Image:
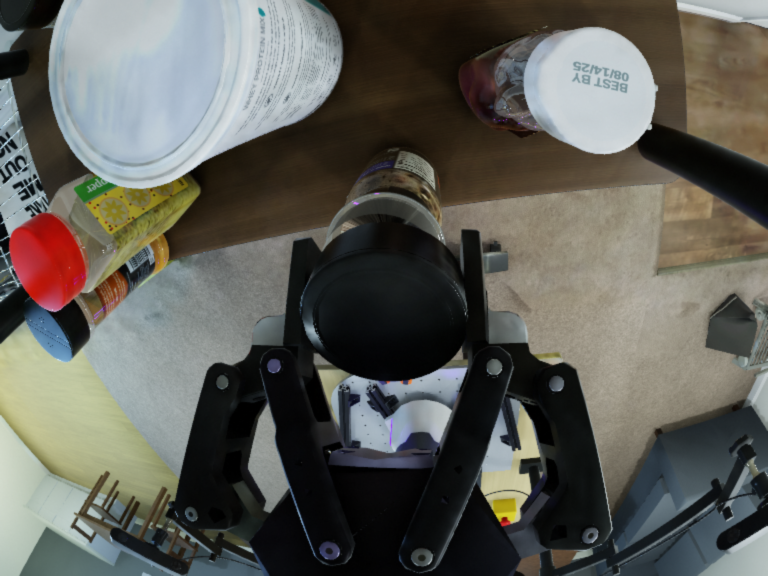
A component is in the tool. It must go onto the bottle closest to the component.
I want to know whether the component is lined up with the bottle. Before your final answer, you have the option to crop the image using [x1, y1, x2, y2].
[270, 80, 570, 380]
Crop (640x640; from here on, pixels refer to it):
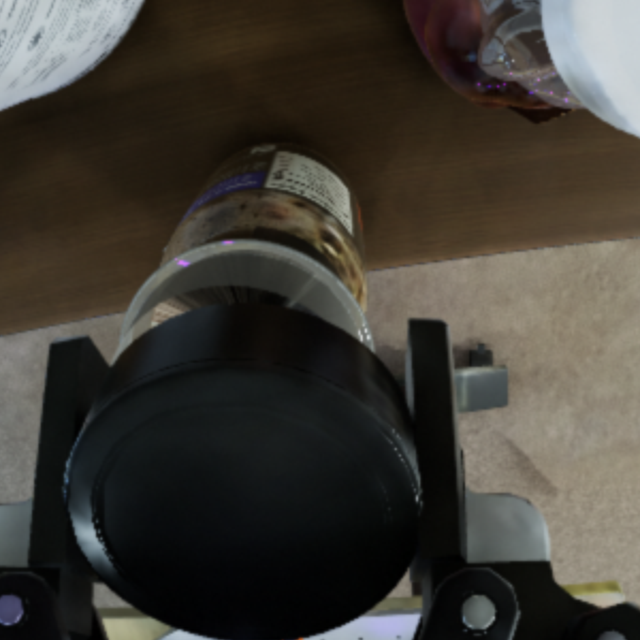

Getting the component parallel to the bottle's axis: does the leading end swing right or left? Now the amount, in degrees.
Right, 1 degree

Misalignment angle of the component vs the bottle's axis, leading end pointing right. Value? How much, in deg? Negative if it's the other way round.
-1

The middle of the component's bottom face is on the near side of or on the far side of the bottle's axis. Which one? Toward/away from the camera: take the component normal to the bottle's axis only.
Near side

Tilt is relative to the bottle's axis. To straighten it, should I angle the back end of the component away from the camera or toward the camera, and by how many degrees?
Toward the camera, 4 degrees
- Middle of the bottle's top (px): (244, 367)
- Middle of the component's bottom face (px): (251, 448)
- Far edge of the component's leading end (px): (226, 561)
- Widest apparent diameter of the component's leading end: 322 px
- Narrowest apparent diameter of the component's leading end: 260 px
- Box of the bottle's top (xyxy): [118, 242, 376, 476]
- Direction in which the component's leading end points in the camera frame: [0.10, -0.58, 0.81]
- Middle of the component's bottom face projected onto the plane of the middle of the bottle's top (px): (268, 356)
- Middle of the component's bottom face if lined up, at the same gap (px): (223, 460)
